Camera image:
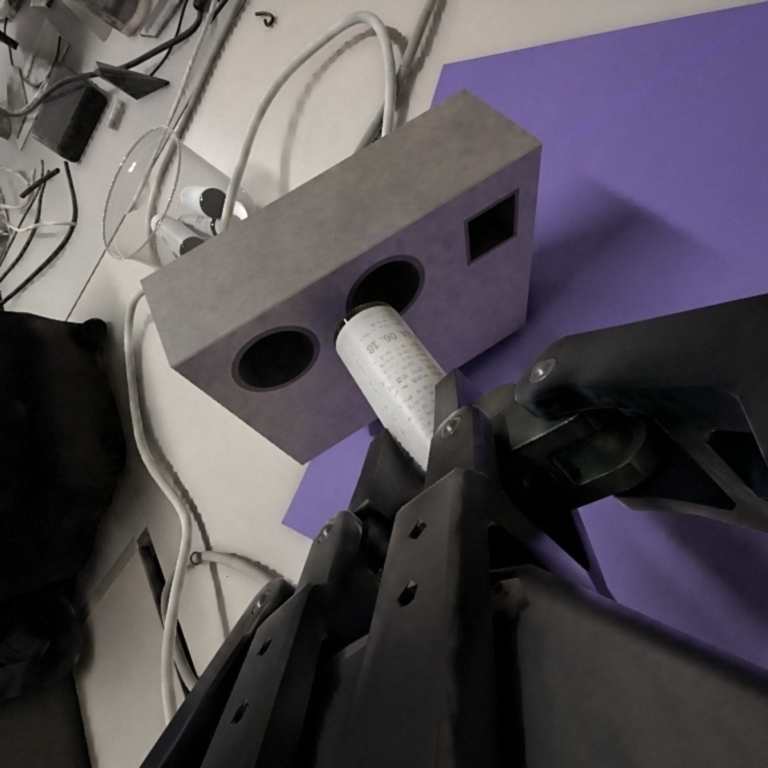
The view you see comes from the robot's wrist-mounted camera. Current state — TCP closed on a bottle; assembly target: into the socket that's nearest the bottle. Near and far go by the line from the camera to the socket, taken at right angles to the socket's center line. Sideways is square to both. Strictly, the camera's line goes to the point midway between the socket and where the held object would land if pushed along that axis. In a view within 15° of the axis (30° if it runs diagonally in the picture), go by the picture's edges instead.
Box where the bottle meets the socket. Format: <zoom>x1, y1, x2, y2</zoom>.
<zoom>180, 220, 460, 500</zoom>
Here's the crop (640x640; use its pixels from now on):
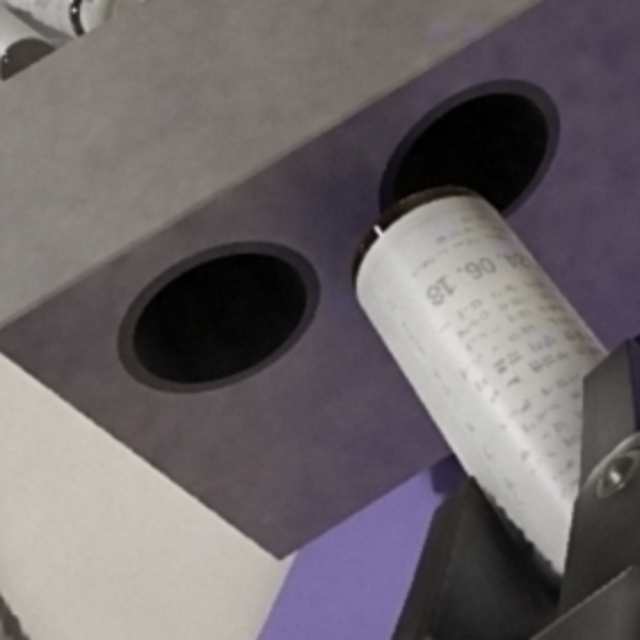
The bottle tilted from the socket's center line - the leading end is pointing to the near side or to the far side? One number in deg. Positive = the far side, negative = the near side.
1
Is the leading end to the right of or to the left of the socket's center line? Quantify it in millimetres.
Left, 13.4 mm
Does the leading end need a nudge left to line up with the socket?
No
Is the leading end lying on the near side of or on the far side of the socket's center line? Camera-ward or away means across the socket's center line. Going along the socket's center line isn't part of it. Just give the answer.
Near side
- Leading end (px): (419, 245)
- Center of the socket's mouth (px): (472, 168)
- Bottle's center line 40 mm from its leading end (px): (563, 448)
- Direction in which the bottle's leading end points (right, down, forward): [-0.48, -0.71, 0.51]
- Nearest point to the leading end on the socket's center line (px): (510, 218)
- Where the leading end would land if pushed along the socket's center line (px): (382, 192)
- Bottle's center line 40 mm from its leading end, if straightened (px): (563, 451)
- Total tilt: 1°
